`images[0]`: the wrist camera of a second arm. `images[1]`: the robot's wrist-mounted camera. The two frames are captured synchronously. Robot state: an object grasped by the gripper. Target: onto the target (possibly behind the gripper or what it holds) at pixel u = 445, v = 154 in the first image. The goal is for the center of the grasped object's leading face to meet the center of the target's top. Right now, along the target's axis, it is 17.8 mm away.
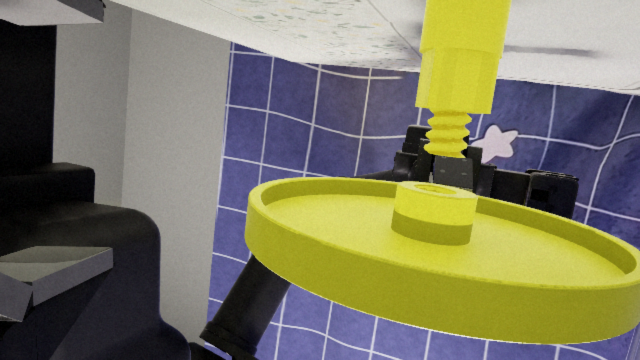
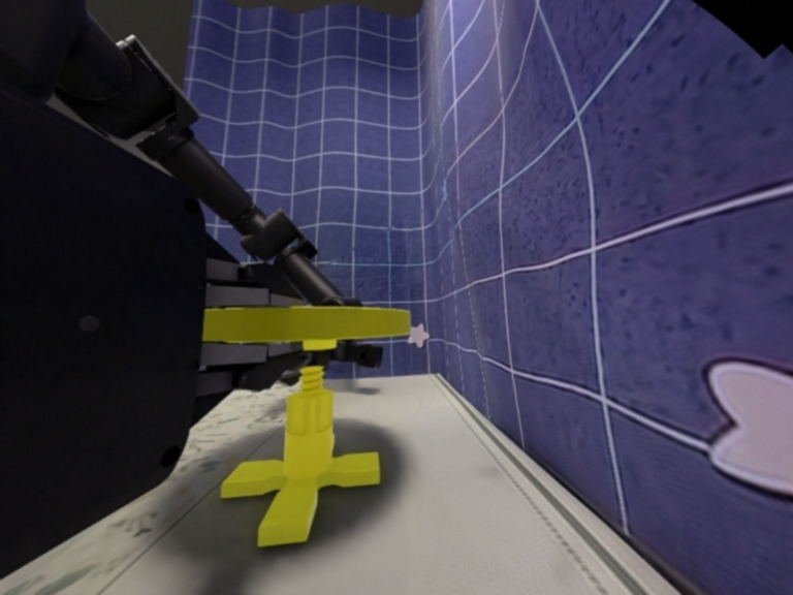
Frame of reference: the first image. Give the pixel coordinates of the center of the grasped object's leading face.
(437, 189)
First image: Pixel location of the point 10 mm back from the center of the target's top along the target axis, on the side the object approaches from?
(442, 173)
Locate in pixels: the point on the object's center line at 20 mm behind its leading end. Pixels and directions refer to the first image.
(430, 226)
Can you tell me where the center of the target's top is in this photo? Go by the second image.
(312, 368)
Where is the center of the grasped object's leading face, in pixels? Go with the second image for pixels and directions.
(314, 348)
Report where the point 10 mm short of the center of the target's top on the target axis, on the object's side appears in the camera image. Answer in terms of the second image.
(312, 357)
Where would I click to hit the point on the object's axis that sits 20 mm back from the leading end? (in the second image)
(315, 328)
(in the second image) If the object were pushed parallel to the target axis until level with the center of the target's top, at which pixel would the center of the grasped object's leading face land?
(314, 366)
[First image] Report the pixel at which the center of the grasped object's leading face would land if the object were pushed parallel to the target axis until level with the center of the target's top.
(442, 155)
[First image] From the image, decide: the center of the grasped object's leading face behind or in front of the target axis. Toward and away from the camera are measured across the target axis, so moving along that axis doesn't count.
In front
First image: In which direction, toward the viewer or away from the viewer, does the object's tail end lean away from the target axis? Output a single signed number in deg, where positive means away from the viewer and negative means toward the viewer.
0
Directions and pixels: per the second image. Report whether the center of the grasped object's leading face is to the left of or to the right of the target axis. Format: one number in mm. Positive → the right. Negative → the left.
1.7
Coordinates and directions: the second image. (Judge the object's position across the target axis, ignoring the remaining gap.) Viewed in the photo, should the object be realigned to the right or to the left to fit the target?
Left
